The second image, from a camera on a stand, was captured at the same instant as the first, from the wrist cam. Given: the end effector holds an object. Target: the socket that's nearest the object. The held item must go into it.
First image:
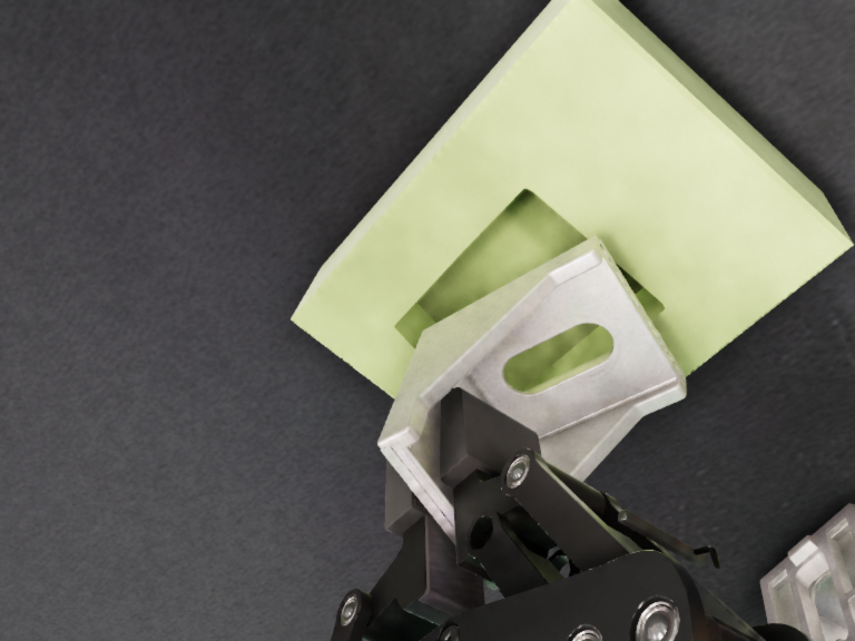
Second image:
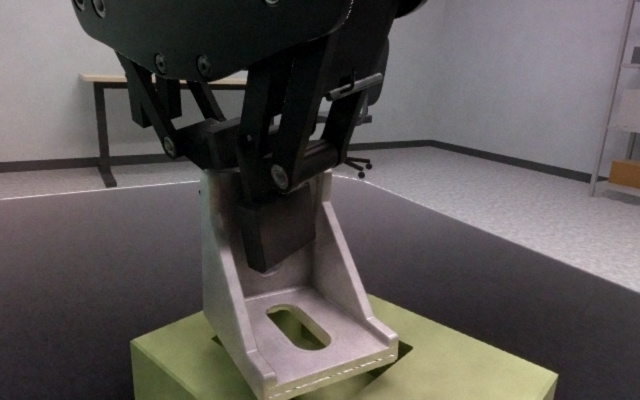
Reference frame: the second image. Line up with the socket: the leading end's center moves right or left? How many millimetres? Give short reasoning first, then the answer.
Leading end at (291, 342), socket at (308, 341)
Gap along the axis ≈ 3.4 mm
Pushed straight in, it lands at (291, 354)
Its miss has a component of 17.1 px left
Scale that way ≈ 3.85 px/mm
Offset = 17.1 / 3.85 = 4.4 mm
Answer: right, 4.4 mm
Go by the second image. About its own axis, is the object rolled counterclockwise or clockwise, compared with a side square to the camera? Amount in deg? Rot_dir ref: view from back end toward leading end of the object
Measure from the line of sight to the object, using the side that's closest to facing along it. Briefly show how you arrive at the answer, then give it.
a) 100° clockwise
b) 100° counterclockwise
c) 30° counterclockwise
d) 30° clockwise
Across its leading end, its midline runs from (277, 346) to (305, 338)
Square to the camera, that would run from (275, 342) to (307, 343)
So it's rolled about 30° counterclockwise
Answer: c
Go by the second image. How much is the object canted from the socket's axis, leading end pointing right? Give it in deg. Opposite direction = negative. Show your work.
Leading end at (291, 342)
30 mm back along its center line: (297, 230)
If it were straight, that would be at (294, 230)
The difference has a component of 3.2 px right
At about 4.28 px/mm, that's 3.2 / 4.28 = 0.7 mm
Its back end leans asin(0.7 / 30) = 1° that way, so its leading end points left
Answer: -1
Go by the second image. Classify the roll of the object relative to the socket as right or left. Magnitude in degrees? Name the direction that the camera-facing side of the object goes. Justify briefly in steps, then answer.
Across its leading end, its midline runs from (277, 346) to (305, 338)
Matched to the socket, that would run from (280, 348) to (302, 336)
So it's rolled about 16° left
Answer: left, 16°
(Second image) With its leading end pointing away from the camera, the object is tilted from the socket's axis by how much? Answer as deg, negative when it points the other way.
-1
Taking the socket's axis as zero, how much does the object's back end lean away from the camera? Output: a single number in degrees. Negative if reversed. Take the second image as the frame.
1
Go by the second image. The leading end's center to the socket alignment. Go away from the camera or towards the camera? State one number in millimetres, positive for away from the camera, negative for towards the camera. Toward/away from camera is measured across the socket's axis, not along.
5.7
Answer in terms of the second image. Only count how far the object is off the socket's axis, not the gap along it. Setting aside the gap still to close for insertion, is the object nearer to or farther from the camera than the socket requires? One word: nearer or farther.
nearer
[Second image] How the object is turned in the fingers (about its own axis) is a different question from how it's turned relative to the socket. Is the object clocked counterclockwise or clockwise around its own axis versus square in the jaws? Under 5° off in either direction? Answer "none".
clockwise
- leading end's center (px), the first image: (549, 348)
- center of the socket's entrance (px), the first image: (521, 320)
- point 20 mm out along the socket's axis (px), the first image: (513, 374)
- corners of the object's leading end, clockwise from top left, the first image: (463, 370), (621, 292), (642, 324), (484, 399)
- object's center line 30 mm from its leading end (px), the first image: (540, 437)
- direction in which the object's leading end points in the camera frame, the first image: [0.17, -0.47, 0.87]
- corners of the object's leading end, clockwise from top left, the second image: (248, 313), (274, 307), (345, 379), (315, 389)
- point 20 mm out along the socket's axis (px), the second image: (311, 273)
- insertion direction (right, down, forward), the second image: [-0.04, 0.96, 0.28]
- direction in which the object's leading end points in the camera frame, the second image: [-0.06, 0.96, 0.26]
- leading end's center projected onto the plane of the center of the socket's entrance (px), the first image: (550, 339)
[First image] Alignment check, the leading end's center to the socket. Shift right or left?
left
